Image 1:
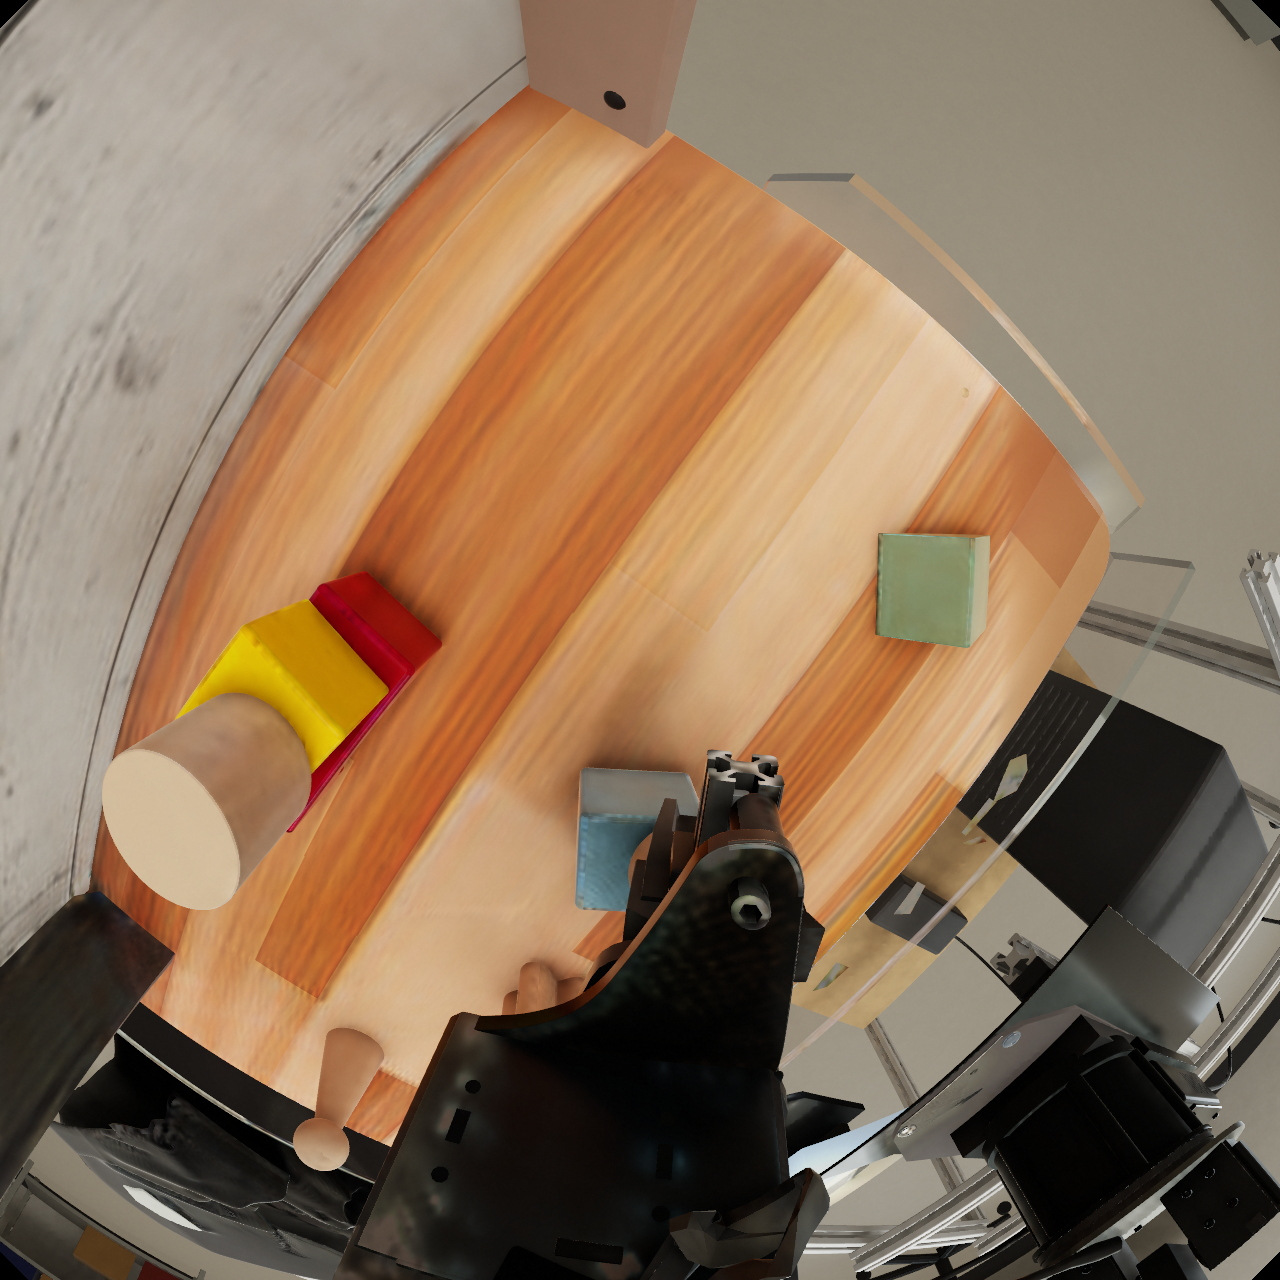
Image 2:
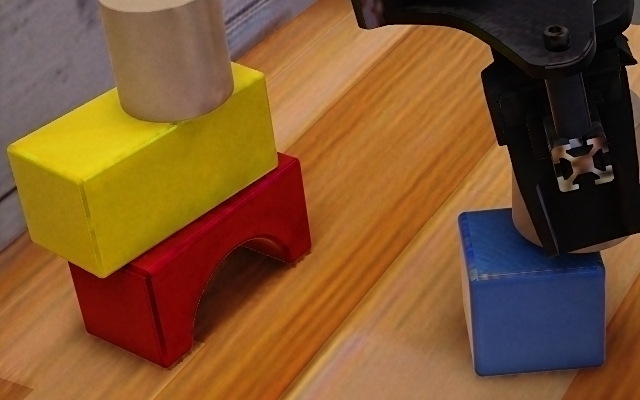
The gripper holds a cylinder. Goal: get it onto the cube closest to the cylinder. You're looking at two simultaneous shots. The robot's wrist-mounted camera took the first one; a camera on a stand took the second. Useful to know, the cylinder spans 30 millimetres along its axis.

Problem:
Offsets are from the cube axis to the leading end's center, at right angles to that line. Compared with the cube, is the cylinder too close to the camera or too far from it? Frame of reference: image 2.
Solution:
Too far
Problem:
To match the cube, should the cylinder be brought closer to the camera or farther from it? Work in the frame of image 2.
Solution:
Closer
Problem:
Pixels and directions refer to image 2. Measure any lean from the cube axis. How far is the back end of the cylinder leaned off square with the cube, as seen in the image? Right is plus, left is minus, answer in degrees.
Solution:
2°
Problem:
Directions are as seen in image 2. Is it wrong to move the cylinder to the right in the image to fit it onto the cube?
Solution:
Yes
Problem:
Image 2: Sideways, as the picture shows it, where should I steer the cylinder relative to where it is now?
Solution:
Further left
